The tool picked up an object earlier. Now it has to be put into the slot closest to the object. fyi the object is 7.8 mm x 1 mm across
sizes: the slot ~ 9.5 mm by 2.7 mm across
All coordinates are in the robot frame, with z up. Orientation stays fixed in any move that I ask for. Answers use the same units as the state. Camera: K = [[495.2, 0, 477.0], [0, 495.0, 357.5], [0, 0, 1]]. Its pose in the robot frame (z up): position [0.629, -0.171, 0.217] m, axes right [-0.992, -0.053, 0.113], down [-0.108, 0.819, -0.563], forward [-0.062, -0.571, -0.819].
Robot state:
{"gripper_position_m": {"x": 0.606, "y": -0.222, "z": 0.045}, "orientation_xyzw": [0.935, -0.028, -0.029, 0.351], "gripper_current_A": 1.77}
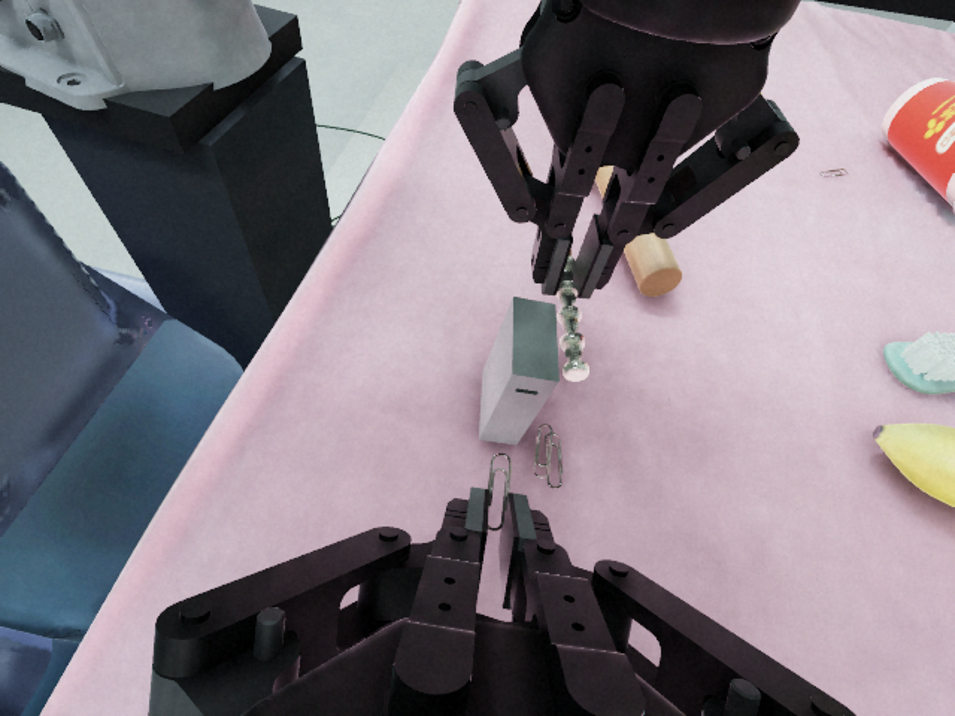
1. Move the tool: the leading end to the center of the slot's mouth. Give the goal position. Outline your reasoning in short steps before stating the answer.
Now at {"x": 0.606, "y": -0.222, "z": 0.045}
Move by {"x": -0.009, "y": -0.027, "z": 0.001}
x: 0.606 - 0.009 = 0.597
y: -0.222 - 0.027 = -0.249
z: 0.045 + 0.001 = 0.046
So: {"x": 0.597, "y": -0.249, "z": 0.046}
